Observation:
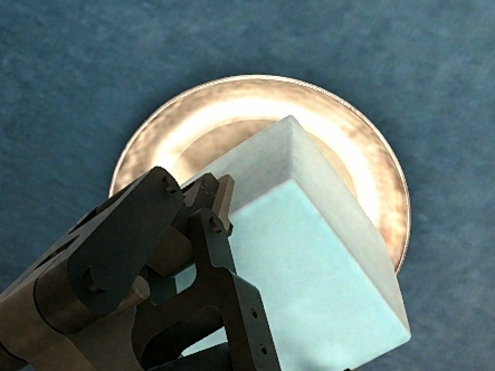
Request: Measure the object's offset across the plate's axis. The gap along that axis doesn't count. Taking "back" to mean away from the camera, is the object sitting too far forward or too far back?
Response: too far forward
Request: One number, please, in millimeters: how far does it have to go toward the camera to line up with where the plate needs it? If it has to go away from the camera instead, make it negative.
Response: -7.4 mm
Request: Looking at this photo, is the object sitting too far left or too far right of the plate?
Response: It's sitting too far right.
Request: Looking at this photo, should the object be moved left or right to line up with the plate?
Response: It should be moved left.
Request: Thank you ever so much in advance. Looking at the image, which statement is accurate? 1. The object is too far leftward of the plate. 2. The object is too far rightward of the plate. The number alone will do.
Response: 2
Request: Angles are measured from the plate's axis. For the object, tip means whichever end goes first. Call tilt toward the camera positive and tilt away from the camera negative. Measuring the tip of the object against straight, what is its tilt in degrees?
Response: +3°
